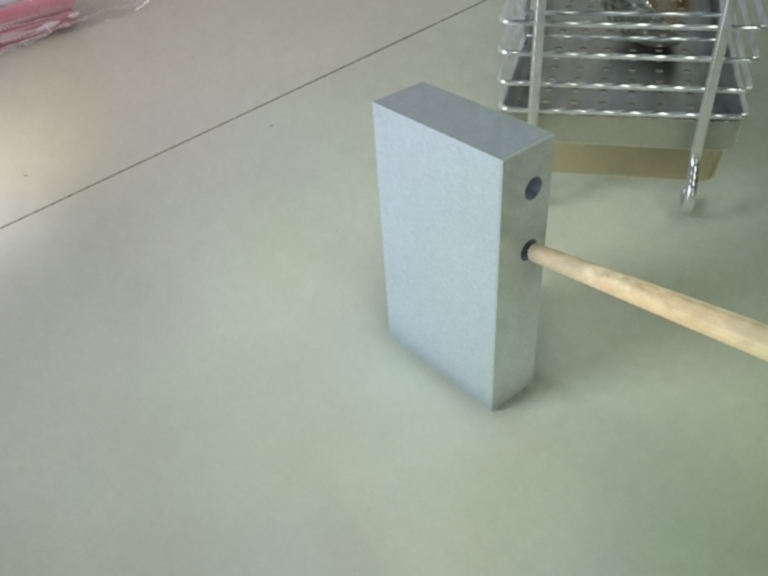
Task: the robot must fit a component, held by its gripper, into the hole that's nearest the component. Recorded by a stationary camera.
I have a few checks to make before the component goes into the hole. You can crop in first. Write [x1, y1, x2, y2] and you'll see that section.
[480, 180, 620, 320]
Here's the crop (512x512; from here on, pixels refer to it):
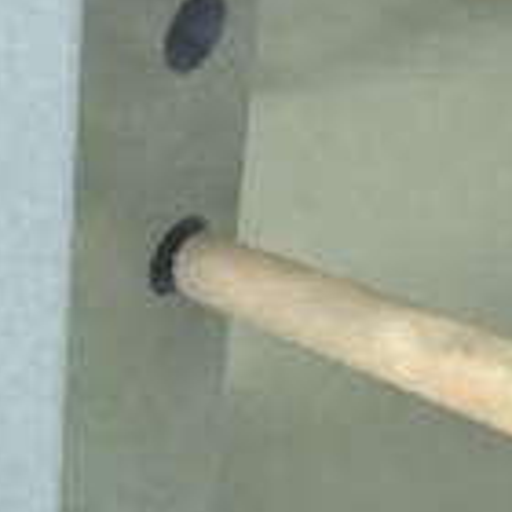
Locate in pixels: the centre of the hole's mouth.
[178, 256]
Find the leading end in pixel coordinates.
[195, 262]
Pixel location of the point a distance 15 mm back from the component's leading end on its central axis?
[384, 335]
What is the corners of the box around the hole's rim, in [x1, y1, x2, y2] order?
[148, 215, 208, 296]
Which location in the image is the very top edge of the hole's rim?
[200, 217]
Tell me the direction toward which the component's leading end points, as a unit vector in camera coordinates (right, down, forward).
[-0.58, -0.32, 0.75]
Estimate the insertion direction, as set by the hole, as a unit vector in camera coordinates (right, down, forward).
[-0.64, -0.45, 0.63]
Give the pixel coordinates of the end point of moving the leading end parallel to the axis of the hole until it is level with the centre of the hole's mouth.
[164, 245]
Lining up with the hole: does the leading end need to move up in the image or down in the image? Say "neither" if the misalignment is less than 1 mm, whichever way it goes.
neither
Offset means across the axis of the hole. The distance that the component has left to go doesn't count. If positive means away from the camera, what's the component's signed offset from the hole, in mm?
-2.2 mm
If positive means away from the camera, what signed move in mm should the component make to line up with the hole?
+2.2 mm
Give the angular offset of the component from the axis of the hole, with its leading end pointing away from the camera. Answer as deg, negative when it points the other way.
9
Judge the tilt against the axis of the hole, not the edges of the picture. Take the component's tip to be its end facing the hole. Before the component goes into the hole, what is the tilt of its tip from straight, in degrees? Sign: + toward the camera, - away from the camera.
-9°
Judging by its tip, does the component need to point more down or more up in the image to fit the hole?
up
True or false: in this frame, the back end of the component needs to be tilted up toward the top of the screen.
False
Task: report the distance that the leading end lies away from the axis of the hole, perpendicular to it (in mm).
2.2 mm
